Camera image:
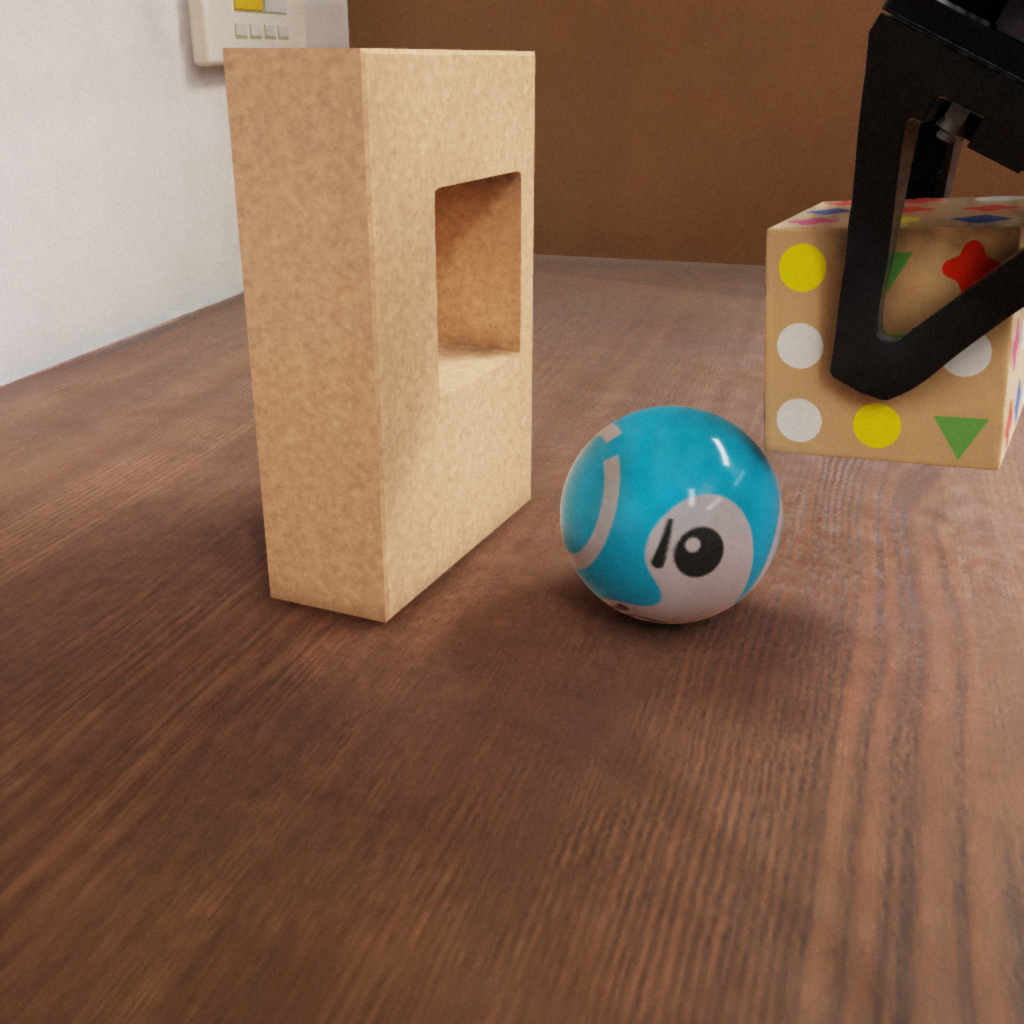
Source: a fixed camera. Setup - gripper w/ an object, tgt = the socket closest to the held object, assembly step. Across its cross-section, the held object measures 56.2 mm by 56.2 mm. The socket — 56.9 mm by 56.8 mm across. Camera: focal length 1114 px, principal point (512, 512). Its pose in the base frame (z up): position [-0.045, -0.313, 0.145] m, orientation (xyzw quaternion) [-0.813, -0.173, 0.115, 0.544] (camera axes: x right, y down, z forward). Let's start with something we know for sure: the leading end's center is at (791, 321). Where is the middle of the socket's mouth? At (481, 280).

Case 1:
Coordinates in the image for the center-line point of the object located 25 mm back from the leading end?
(889, 323)

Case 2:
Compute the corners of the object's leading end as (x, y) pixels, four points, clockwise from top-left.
(761, 228), (819, 201), (816, 395), (761, 452)

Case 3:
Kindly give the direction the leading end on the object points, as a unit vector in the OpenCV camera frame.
[-0.88, -0.10, 0.47]

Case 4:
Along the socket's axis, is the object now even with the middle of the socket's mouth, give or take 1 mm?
no

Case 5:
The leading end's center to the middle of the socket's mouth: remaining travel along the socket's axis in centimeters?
8.93 cm

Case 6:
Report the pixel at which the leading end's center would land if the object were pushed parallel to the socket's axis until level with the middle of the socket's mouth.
(486, 293)

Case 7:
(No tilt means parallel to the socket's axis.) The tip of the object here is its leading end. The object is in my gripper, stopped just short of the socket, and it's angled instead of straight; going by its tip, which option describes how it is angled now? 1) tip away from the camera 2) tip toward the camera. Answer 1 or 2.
1

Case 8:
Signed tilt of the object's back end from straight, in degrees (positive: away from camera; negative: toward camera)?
-5°

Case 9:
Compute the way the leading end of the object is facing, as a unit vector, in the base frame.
[-0.99, 0.07, -0.08]

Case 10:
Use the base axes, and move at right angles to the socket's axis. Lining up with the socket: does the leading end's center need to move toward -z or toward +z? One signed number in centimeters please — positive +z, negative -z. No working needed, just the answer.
+0.44

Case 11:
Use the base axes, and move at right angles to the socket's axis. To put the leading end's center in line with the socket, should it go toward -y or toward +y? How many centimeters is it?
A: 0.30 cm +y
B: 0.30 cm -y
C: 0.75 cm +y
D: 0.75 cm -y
B

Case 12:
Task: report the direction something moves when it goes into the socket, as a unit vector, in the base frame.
[-1.00, 0.00, 0.00]

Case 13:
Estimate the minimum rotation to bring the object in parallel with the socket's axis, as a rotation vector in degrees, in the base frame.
[0, 5, 4]

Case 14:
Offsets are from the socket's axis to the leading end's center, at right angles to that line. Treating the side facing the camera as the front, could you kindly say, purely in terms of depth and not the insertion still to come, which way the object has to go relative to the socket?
Toward the front

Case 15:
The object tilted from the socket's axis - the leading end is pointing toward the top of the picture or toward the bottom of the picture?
down

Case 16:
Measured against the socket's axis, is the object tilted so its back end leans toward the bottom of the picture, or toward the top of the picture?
up

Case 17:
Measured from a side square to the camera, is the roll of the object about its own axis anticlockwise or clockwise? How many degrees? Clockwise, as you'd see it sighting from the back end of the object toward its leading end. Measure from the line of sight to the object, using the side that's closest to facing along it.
12° anticlockwise

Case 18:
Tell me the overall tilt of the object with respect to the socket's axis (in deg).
6
